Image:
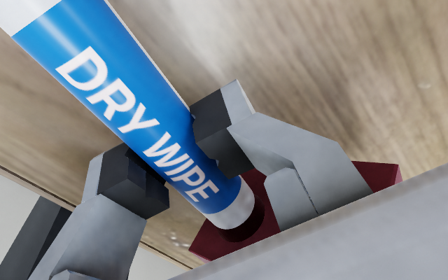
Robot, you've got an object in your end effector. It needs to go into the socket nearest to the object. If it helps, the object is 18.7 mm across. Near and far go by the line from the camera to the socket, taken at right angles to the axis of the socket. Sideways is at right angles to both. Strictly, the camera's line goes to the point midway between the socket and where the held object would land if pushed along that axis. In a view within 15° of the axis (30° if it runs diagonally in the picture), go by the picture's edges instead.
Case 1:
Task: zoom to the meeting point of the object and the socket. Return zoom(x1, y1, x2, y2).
zoom(90, 60, 310, 280)
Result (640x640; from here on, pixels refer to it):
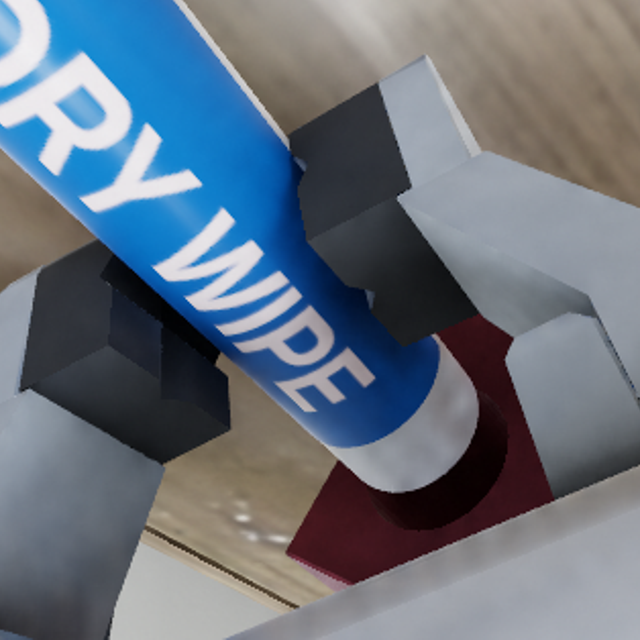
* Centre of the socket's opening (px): (435, 454)
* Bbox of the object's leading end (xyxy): [349, 361, 480, 493]
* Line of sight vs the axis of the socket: 42.5 degrees
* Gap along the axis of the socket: 6.6 mm
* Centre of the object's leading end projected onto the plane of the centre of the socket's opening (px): (437, 451)
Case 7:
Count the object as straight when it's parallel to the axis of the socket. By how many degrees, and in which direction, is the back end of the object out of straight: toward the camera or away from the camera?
4.4°, toward the camera
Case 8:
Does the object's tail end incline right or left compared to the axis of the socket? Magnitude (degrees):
Right, 0.4 degrees
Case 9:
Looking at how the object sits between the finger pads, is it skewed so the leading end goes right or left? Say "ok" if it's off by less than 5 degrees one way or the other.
ok
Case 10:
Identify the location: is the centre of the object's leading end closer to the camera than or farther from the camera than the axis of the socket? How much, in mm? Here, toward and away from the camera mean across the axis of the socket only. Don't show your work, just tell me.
Farther, 0.1 mm
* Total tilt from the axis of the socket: 4.5 degrees
